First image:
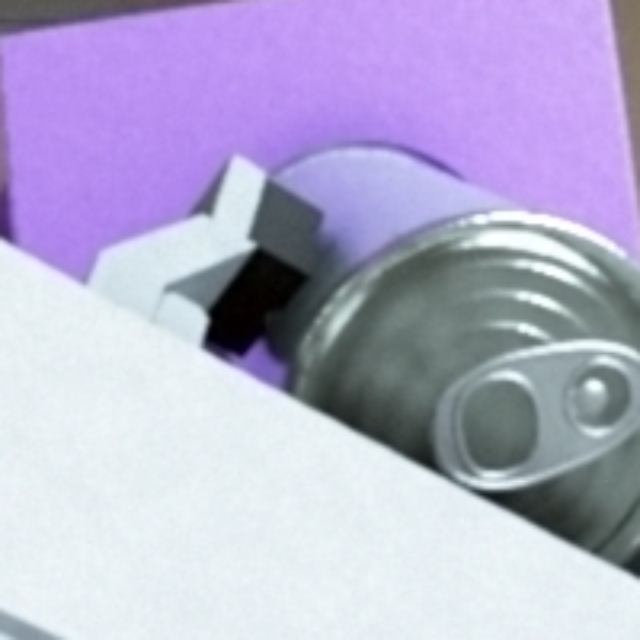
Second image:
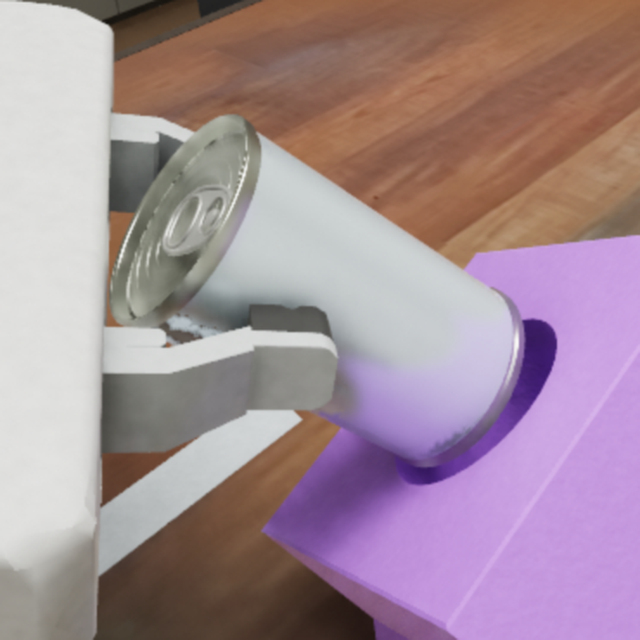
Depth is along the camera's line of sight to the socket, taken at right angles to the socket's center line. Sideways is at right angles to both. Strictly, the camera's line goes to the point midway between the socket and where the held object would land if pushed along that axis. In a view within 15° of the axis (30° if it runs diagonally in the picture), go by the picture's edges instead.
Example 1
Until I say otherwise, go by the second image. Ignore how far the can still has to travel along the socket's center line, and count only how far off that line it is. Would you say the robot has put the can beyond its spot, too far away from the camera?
Yes
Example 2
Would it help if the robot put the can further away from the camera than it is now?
No
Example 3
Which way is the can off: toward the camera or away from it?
Away from the camera, 3 mm.
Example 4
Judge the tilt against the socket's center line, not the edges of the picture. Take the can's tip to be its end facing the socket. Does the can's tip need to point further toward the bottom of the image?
Yes
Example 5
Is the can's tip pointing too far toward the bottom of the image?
No
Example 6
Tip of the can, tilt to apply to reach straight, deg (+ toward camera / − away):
13°
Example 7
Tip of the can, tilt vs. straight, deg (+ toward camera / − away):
-13°
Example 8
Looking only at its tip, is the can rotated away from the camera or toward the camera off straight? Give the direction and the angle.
Away from the camera, 13°
